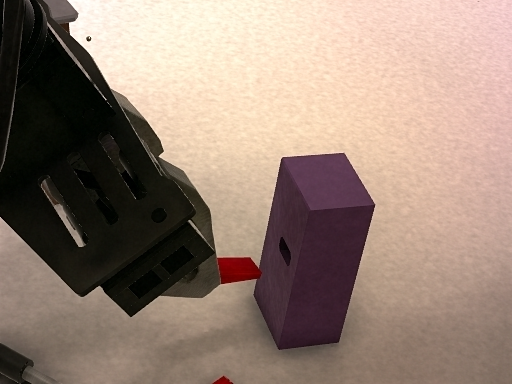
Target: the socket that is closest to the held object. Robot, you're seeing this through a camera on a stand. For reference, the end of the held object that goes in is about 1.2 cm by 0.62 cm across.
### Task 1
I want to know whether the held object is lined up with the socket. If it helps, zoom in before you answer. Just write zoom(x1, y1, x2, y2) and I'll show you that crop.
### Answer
zoom(200, 200, 320, 320)
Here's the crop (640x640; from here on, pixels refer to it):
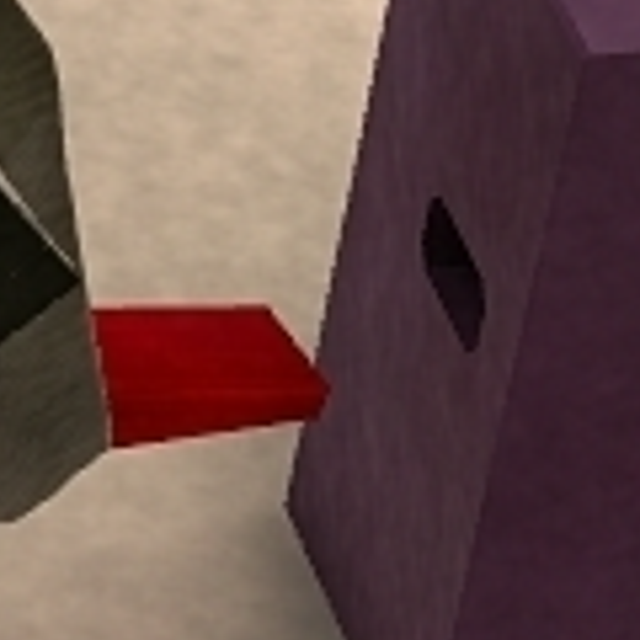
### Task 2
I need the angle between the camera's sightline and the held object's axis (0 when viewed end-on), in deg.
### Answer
55°
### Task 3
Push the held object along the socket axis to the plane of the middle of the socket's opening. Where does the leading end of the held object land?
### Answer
x=441, y=347
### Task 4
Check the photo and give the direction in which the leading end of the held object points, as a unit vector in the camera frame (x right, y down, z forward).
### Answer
[0.82, -0.03, 0.58]
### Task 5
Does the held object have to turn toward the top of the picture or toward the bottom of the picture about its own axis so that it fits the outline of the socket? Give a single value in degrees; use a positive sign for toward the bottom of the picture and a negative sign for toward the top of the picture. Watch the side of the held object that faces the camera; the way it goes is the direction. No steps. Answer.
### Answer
2
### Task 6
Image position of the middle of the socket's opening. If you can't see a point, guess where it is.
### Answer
x=453, y=274
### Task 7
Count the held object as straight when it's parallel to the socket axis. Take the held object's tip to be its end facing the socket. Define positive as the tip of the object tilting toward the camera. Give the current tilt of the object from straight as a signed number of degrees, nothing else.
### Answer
-16
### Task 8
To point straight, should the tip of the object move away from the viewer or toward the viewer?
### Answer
toward
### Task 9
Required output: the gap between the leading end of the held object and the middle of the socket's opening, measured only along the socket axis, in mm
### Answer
12.4 mm
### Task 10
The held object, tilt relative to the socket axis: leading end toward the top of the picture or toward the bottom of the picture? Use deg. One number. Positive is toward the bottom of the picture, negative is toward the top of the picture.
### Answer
1
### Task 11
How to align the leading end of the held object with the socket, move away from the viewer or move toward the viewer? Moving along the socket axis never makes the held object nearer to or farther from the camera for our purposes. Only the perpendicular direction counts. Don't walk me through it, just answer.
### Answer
Toward
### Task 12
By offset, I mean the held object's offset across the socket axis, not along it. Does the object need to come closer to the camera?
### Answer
Yes.
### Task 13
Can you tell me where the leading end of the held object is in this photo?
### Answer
x=299, y=362
